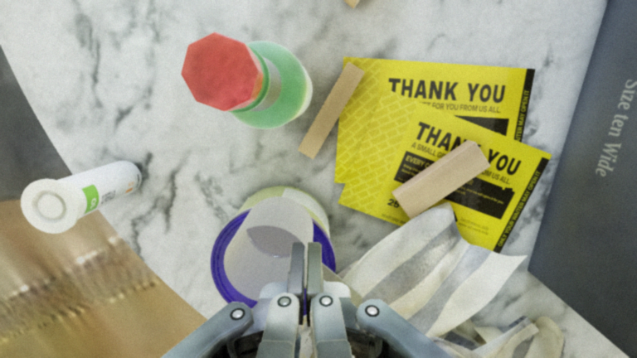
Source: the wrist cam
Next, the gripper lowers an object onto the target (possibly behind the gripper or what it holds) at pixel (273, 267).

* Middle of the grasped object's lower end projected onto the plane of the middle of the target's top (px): (281, 223)
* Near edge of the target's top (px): (289, 209)

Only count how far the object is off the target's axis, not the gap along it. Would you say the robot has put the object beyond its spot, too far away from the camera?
No

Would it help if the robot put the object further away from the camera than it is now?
Yes
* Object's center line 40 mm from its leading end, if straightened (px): (272, 253)
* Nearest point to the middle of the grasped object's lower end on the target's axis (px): (271, 271)
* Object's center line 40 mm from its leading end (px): (269, 258)
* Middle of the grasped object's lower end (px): (279, 226)
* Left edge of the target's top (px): (211, 250)
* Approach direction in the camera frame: [0.00, -0.22, 0.98]
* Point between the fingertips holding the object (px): (306, 256)
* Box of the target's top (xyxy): [210, 207, 335, 322]
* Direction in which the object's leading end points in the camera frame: [0.03, -0.29, 0.96]

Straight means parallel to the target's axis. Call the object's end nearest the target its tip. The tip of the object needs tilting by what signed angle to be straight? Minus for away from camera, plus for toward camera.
-4.7°

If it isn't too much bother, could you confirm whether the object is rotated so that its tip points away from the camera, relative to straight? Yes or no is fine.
No
